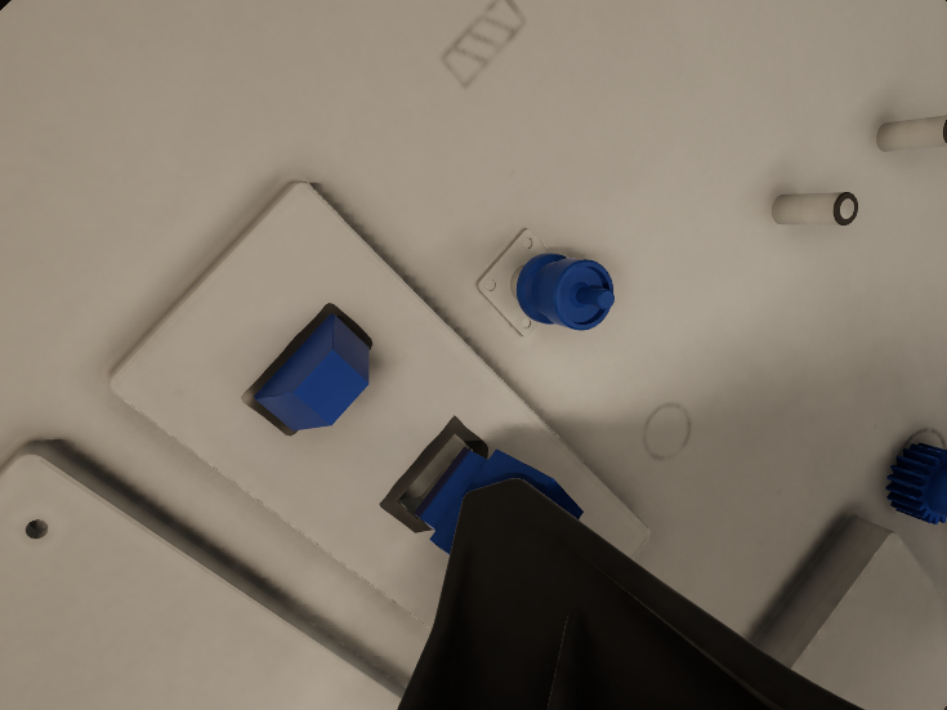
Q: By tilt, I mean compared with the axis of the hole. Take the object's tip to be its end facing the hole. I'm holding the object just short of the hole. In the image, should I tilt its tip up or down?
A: Down

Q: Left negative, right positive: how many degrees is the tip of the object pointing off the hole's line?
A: -12°
